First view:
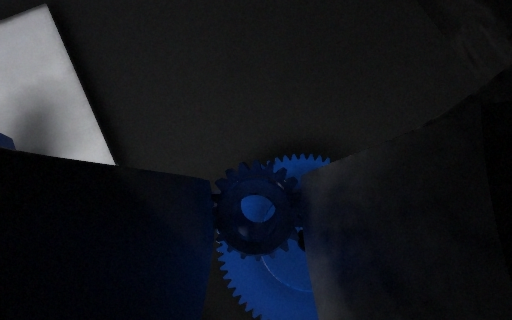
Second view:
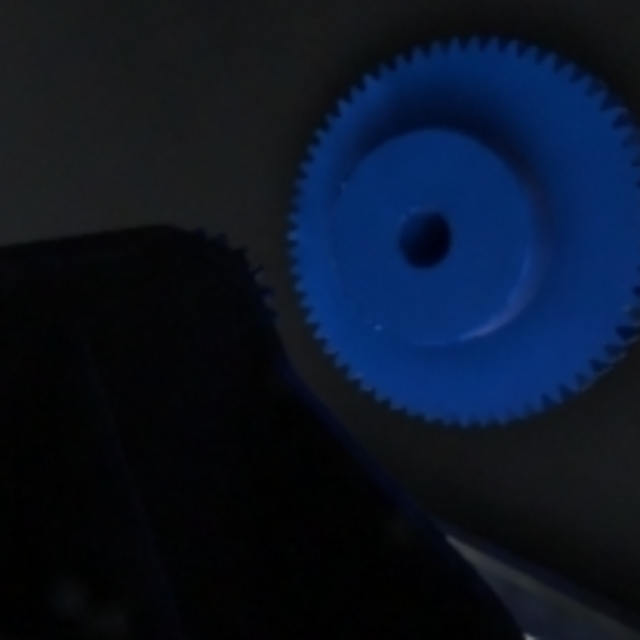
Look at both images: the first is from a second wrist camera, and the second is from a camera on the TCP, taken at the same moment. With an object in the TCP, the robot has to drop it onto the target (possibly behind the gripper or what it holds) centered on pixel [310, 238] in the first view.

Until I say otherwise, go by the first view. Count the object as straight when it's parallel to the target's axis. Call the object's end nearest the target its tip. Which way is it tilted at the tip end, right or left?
right

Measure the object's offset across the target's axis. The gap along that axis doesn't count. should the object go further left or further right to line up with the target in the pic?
further right

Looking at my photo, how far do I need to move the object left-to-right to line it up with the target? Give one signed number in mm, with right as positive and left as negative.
+18.2 mm

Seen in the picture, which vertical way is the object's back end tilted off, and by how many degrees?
Down, 15°

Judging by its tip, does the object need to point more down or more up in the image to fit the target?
down

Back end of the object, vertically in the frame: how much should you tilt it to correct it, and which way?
15°, up

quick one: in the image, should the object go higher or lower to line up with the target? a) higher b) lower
b
